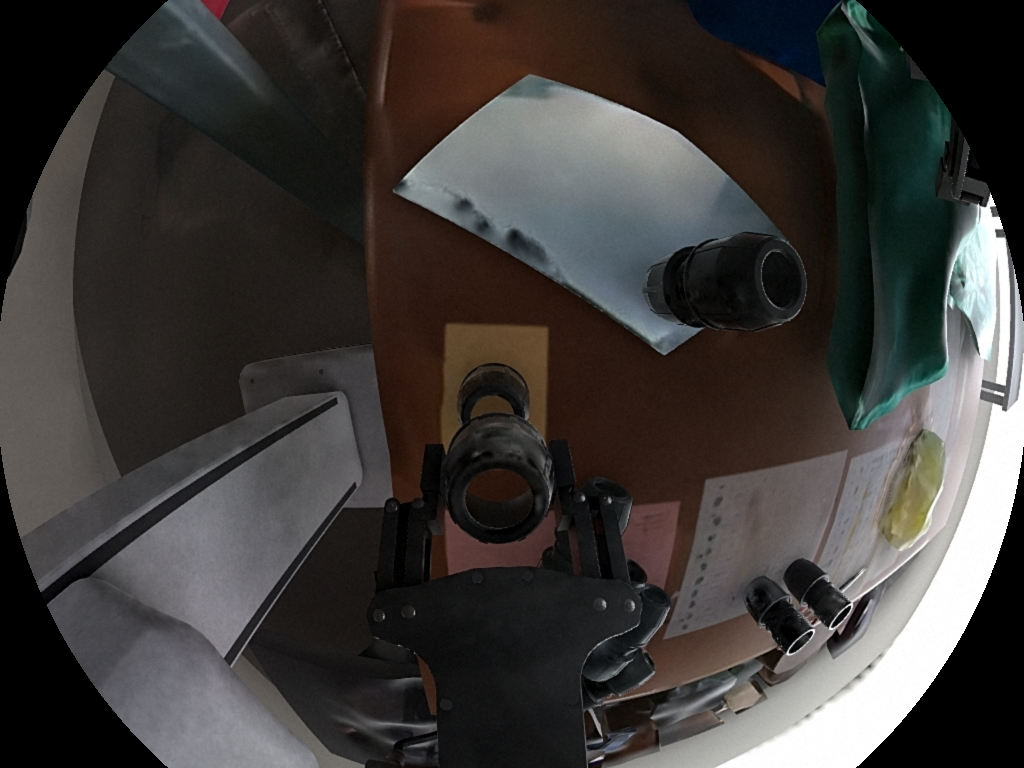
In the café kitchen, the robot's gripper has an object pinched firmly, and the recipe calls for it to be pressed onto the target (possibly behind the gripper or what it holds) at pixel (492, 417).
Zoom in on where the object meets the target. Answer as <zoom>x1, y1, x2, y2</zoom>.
<zoom>410, 330, 640, 560</zoom>
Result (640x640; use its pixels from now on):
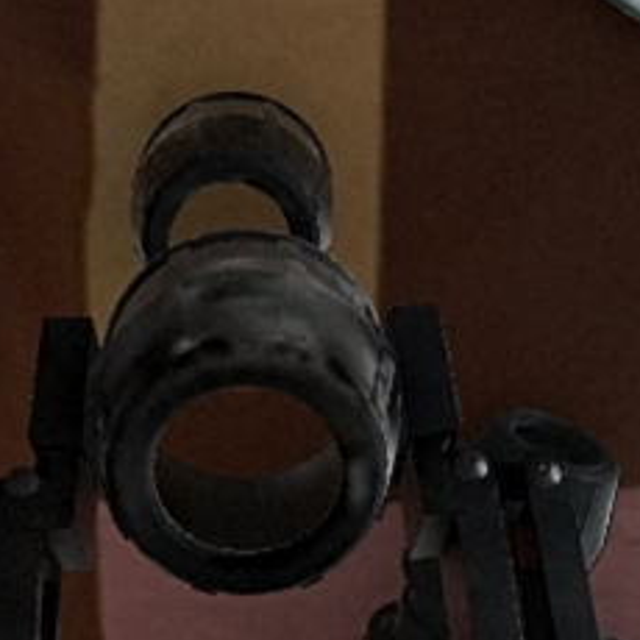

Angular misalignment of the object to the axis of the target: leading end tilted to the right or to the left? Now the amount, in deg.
0°

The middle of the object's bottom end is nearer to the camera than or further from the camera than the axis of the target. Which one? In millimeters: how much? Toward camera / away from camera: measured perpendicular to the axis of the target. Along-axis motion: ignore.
further, 11.9 mm

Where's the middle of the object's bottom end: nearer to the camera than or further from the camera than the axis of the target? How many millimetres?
further, 11.9 mm

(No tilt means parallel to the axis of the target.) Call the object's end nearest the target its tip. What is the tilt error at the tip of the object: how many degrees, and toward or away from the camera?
6° away from the camera

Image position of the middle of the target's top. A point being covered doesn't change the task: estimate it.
(230, 242)

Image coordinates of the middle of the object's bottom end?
(244, 367)

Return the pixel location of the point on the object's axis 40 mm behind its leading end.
(246, 460)

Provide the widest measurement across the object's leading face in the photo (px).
282 px

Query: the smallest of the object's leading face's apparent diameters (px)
266 px

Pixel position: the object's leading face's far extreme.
(241, 496)

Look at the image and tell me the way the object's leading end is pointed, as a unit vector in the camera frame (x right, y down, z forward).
[-0.04, -0.08, 1.00]

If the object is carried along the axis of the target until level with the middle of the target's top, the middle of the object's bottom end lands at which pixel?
(244, 300)

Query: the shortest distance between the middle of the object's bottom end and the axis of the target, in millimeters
12.3 mm
